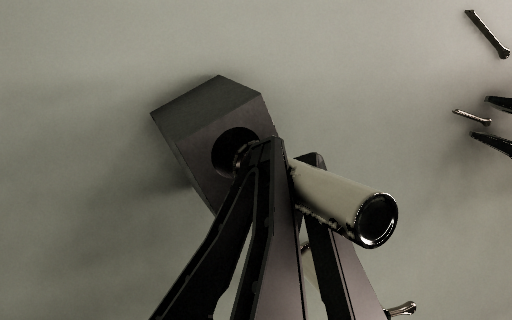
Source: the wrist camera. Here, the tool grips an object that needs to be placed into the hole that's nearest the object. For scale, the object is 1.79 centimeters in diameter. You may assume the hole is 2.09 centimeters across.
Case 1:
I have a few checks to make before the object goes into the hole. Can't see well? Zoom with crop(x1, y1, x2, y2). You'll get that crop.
crop(180, 80, 400, 300)
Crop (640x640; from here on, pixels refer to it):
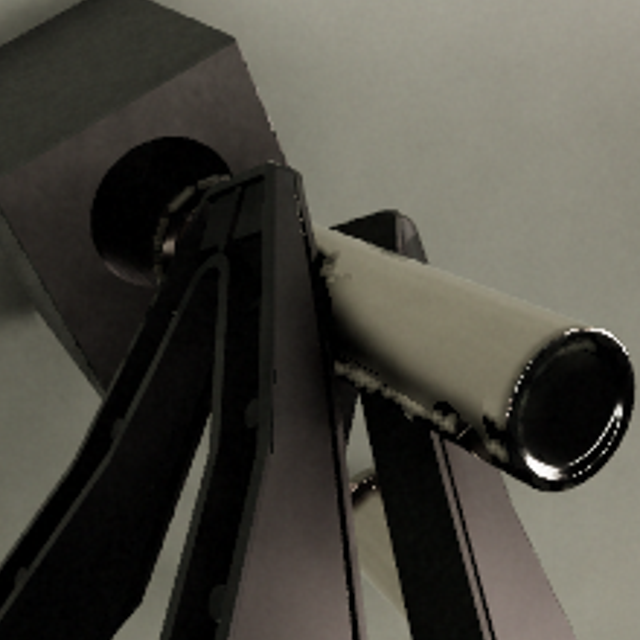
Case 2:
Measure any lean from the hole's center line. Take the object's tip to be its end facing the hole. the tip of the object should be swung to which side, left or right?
right
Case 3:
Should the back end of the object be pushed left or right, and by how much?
Left, 3°
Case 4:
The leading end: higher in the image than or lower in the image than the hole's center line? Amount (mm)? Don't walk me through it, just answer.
lower, 2 mm
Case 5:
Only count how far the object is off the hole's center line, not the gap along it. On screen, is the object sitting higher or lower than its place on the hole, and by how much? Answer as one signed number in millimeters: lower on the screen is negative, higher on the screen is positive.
-2 mm
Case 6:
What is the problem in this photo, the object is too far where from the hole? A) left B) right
B
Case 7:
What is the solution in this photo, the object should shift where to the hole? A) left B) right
A
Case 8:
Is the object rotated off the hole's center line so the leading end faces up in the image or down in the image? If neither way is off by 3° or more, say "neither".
down
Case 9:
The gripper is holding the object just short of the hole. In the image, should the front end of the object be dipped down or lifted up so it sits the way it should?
up
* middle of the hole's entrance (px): [165, 213]
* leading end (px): [213, 244]
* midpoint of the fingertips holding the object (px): [308, 215]
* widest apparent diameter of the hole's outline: 158 px
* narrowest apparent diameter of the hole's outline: 137 px
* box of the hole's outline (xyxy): [90, 136, 236, 286]
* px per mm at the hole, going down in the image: 7.1
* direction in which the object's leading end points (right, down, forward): [-0.46, -0.20, 0.86]
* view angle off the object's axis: 30°
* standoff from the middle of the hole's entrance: 8 mm
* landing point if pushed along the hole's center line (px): [188, 223]
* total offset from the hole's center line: 4 mm
